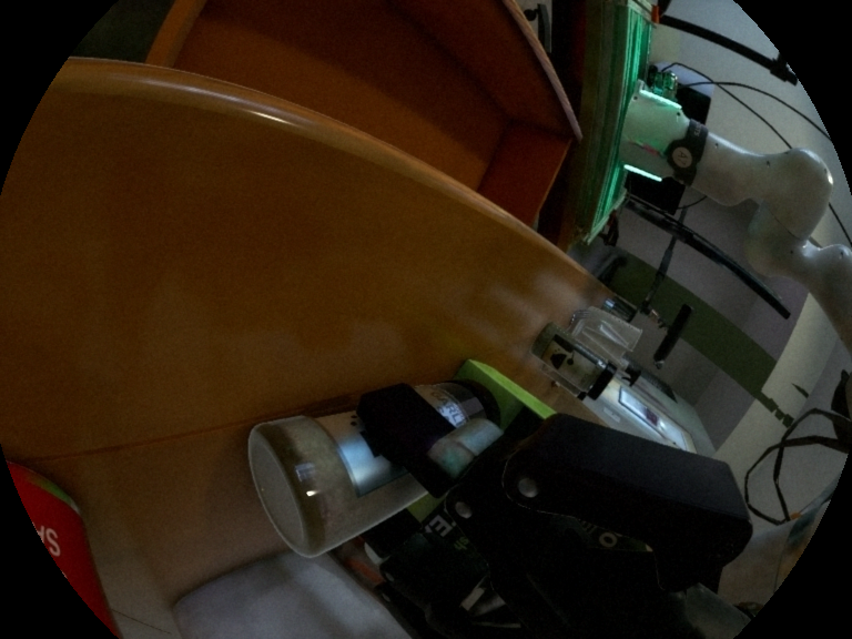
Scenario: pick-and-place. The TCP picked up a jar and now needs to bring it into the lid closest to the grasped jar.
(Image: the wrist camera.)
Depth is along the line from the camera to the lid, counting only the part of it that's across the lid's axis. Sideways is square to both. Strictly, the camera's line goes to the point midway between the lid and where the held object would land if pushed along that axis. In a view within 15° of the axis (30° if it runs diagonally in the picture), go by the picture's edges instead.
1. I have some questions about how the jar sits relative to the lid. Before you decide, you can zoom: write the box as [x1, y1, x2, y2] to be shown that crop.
[190, 249, 580, 639]
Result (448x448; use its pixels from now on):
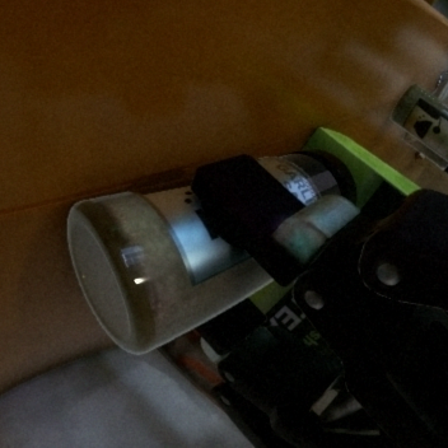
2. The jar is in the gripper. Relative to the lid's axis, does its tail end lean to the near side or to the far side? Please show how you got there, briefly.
Leading end at [300, 199]
50 mm back along its center line: [208, 241]
If it were straight, that would be at [218, 235]
The difference has a component of 11.7 px to the far side
At about 2.13 px/mm, that's 11.7 / 2.13 = 5.5 mm
Its tail end leans asin(5.5 / 50) = 6° that way, so its leading end points to the near side
Final answer: far side
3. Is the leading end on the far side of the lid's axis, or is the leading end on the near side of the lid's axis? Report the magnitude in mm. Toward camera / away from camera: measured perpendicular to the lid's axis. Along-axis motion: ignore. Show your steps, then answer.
Leading end at [300, 199], lid at [303, 198]
Gap along the axis ≈ 16.6 mm
Pushed straight in, it lands at [318, 191]
Its miss has a component of 16.7 px to the near side
Scale that way ≈ 1.86 px/mm
Offset = 16.7 / 1.86 = 9.0 mm
Final answer: 9.0 mm to the near side
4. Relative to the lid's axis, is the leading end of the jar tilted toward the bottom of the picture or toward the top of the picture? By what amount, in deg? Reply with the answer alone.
1° up
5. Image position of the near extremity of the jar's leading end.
[336, 182]
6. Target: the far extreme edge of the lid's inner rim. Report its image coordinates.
[270, 213]
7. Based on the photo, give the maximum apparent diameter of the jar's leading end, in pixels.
93
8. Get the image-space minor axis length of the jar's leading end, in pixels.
73
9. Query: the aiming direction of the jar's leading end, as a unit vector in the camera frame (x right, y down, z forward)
[0.63, -0.02, 0.77]
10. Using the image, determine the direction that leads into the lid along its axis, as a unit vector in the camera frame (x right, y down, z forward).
[0.56, 0.05, 0.82]
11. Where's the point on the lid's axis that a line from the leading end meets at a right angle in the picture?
[284, 207]
